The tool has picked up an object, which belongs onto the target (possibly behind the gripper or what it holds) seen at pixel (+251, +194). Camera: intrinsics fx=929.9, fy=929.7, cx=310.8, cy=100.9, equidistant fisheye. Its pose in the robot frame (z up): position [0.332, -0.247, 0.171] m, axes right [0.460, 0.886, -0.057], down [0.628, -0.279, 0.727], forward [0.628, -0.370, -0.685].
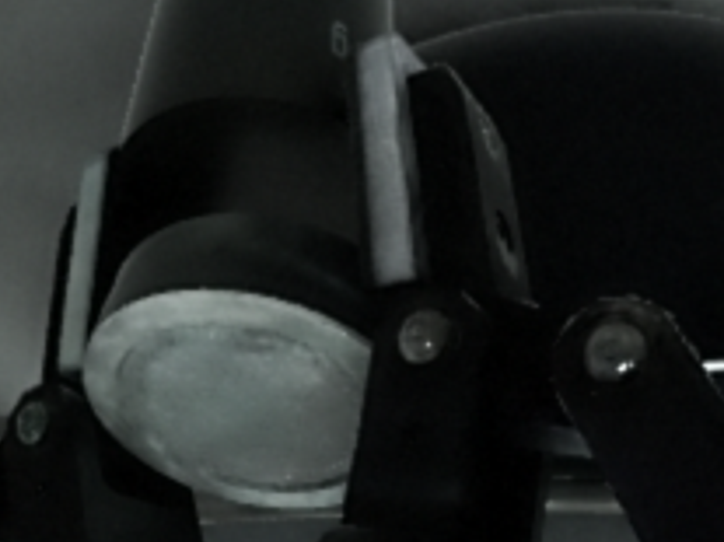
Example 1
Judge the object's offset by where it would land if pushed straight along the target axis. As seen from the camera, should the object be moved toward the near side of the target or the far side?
far

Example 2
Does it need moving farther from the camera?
Yes.
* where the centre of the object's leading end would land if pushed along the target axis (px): (283, 185)
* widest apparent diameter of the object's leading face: 323 px
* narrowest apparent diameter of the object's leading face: 208 px
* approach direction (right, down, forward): [0.06, -0.73, 0.68]

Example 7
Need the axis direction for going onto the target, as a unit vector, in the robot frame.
[0.00, 0.00, -1.00]

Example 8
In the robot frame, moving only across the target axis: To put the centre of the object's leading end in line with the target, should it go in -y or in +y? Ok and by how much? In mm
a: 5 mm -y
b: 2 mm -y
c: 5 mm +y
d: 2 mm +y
a

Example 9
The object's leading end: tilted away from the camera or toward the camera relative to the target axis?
away

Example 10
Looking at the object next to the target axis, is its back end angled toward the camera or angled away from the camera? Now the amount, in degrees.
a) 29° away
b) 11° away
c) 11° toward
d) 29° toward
c
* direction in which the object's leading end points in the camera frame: [0.17, -0.56, 0.81]

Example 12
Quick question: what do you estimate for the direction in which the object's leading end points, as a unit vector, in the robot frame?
[0.24, 0.01, -0.97]

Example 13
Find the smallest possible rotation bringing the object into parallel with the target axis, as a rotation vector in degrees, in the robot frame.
[-1, 14, 0]
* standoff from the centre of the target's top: 24 mm

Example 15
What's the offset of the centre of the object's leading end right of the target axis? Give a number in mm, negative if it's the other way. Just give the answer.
4

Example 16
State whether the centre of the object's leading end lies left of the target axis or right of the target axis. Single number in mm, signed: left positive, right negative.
-4
